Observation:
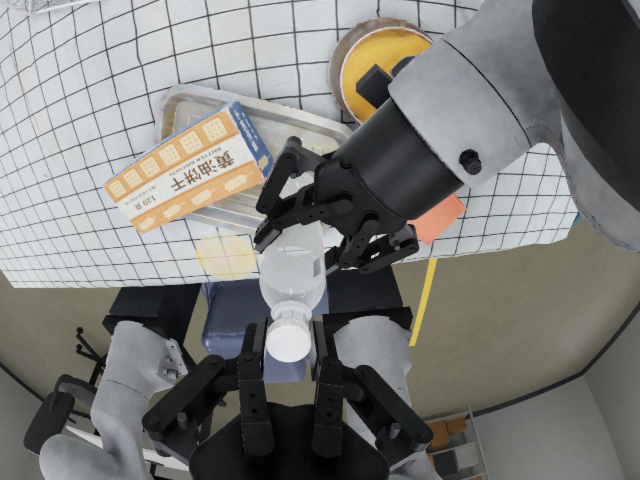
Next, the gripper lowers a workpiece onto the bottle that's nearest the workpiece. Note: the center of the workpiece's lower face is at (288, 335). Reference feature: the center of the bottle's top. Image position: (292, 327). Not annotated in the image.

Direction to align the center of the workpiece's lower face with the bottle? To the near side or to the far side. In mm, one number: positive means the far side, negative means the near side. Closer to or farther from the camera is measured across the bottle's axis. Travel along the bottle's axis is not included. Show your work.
Leading end at (288, 335), bottle at (292, 327)
Gap along the axis ≈ 11.9 mm
Pushed straight on, it lands at (289, 321)
Its miss has a component of 5.8 px to the near side
Scale that way ≈ 0.82 px/mm
Offset = 5.8 / 0.82 = 7.1 mm
Answer: +7.1

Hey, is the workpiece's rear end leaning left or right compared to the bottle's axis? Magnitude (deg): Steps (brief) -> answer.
Leading end at (288, 335)
10 mm back along its center line: (288, 343)
If it were straight, that would be at (288, 347)
The difference has a component of 0.3 px right
At about 1.54 px/mm, that's 0.3 / 1.54 = 0.2 mm
Its rear end leans asin(0.2 / 10) = 1° that way, so its leading end points left
Answer: Right, 1°

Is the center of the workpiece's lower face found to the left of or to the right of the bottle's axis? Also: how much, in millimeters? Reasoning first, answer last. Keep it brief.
Leading end at (288, 335), bottle at (292, 327)
Gap along the axis ≈ 11.9 mm
Pushed straight on, it lands at (289, 321)
Its miss has a component of 3.2 px left
Scale that way ≈ 1.41 px/mm
Offset = 3.2 / 1.41 = 2.3 mm
Answer: Left, 2.3 mm

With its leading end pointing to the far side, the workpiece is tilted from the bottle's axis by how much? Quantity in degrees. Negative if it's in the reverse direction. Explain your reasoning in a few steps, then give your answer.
Leading end at (288, 335)
10 mm back along its center line: (288, 343)
If it were straight, that would be at (288, 347)
The difference has a component of 3.2 px to the near side
At about 0.81 px/mm, that's 3.2 / 0.81 = 4.0 mm
Its rear end leans asin(4.0 / 10) = 24° that way, so its leading end points to the far side
Answer: +24

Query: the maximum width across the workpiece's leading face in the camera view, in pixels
43 px

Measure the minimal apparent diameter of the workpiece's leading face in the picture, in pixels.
36 px

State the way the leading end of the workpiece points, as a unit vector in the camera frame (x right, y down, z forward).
[-0.09, -0.24, 0.97]

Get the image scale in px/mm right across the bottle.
1.4
